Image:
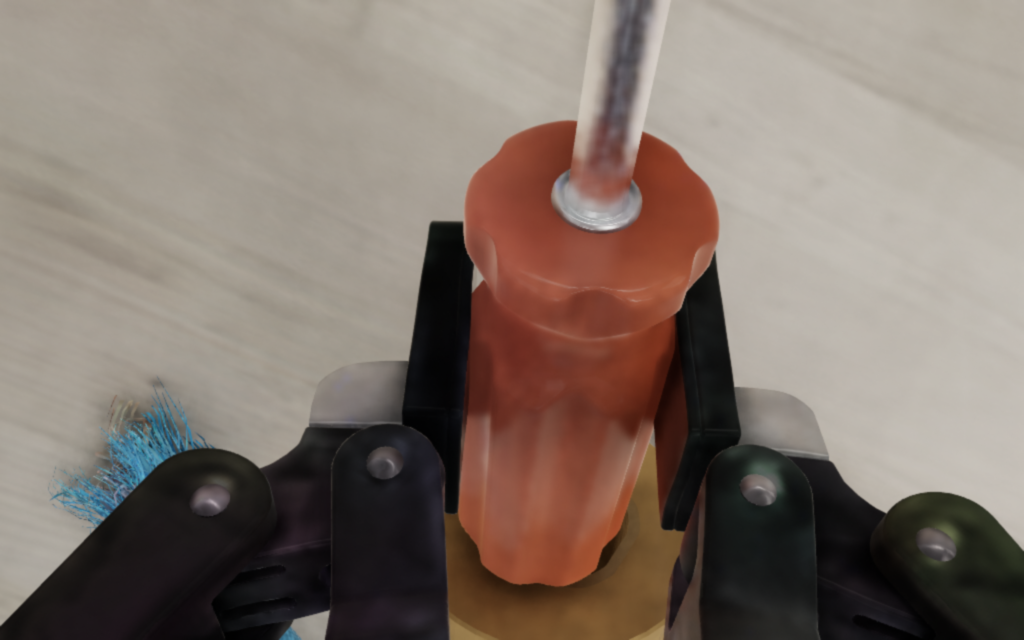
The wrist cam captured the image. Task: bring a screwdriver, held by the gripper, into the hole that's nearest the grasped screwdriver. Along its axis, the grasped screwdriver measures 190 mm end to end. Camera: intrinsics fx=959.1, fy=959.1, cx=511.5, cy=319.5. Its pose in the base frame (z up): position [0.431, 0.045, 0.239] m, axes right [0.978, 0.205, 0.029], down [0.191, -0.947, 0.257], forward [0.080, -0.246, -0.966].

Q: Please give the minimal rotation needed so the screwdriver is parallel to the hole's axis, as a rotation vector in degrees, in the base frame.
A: [-13, 0, -2]

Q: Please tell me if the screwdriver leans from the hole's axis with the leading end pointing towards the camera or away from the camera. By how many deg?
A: 13° away

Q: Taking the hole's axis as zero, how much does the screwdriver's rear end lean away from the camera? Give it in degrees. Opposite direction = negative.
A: -13

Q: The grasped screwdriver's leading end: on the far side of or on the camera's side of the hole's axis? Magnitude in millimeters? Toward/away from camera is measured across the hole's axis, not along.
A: 7 mm to the camera's side

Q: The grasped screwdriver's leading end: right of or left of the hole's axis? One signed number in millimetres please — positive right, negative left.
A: -2

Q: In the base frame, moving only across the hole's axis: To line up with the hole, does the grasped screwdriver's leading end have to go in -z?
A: Yes

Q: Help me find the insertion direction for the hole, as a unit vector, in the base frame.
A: [0.10, -0.90, -0.42]

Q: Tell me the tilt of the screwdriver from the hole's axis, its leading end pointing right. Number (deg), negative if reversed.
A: 0

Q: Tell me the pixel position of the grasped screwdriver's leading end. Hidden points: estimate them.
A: (538, 519)

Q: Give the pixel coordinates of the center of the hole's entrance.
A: (550, 512)

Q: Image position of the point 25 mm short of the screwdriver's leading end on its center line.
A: (550, 453)

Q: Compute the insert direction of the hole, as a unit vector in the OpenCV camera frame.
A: [-0.10, 0.76, 0.64]

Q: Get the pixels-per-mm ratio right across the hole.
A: 5.2

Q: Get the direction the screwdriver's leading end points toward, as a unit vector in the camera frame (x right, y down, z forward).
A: [-0.05, 0.60, 0.80]

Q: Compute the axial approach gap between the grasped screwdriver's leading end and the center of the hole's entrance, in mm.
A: 6

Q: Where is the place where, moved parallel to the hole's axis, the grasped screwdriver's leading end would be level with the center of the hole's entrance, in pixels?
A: (535, 538)

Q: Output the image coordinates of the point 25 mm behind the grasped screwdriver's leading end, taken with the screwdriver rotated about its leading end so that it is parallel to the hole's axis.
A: (556, 426)
